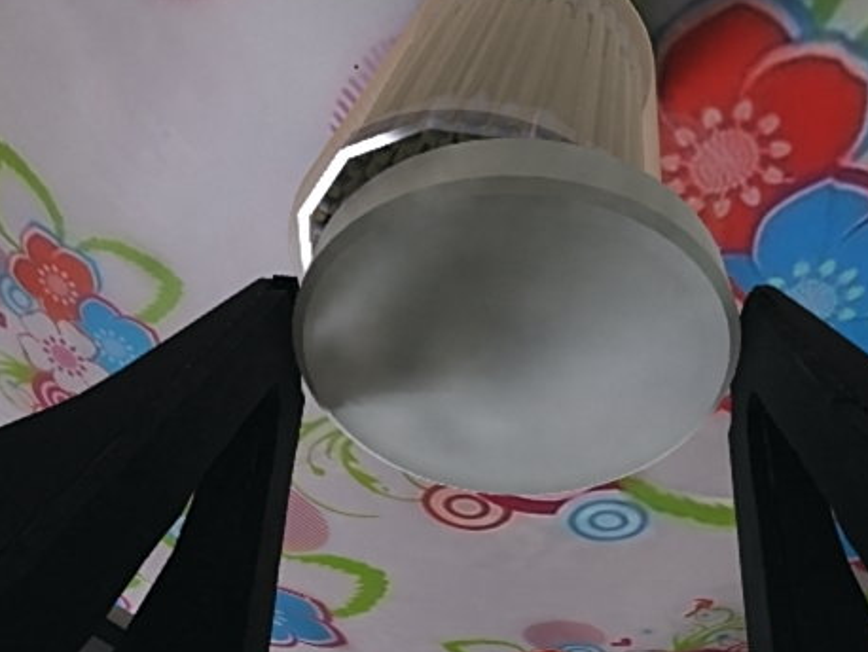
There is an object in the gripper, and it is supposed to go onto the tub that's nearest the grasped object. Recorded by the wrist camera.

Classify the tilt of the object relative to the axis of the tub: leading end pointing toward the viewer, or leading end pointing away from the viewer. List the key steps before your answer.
Leading end at (518, 322)
10 mm back along its center line: (517, 377)
If it were straight, that would be at (507, 377)
The difference has a component of 1.7 px toward the viewer
At about 5.57 px/mm, that's 1.7 / 5.57 = 0.3 mm
Its rear end leans asin(0.3 / 10) = 2° that way, so its leading end points away from the viewer
=> Away

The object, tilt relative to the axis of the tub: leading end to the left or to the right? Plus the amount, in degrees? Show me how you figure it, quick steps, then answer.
Leading end at (518, 322)
10 mm back along its center line: (517, 377)
If it were straight, that would be at (507, 377)
The difference has a component of 9.4 px to the right
At about 8.4 px/mm, that's 9.4 / 8.4 = 1.1 mm
Its rear end leans asin(1.1 / 10) = 6° that way, so its leading end points to the left
=> 6° left
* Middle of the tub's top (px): (470, 281)
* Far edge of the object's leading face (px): (484, 451)
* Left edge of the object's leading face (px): (306, 284)
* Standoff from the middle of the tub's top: 6.9 mm
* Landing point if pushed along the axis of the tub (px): (524, 289)
